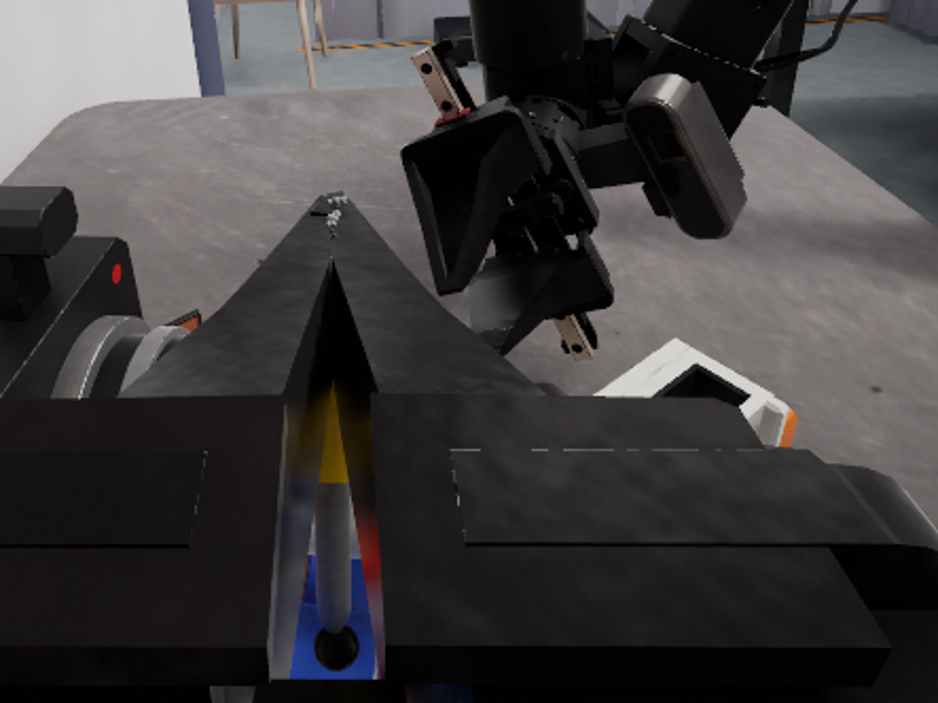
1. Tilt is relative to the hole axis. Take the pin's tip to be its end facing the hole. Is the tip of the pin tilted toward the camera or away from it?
away
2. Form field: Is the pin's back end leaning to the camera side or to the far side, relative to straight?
The back end leans 2° to the camera side.
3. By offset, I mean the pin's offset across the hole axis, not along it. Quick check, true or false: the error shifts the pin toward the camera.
False
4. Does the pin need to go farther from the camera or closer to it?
Closer to the camera, by 4 mm.
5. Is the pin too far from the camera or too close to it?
Too far from the camera, by 4 mm.
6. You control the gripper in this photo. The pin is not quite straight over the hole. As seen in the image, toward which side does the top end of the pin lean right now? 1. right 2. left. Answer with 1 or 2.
1
